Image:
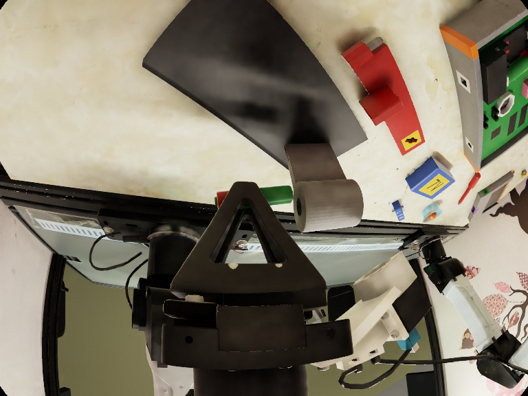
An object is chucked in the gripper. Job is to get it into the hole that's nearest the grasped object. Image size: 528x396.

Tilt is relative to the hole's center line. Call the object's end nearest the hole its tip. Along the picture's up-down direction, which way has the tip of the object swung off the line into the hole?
Upward

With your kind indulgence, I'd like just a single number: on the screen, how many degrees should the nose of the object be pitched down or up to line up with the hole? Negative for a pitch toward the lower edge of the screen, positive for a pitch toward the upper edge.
-1.7°

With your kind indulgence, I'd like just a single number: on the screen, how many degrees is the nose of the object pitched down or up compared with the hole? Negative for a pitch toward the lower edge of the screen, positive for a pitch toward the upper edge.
+1.7°

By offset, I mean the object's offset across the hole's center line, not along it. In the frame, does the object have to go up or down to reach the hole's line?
It has to go down in the frame.

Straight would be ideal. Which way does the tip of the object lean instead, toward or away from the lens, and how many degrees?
Away from the lens, 8.3°

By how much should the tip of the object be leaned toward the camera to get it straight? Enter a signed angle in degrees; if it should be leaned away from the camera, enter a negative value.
8.3°

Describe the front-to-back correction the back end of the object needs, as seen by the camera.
Leaning away from the camera
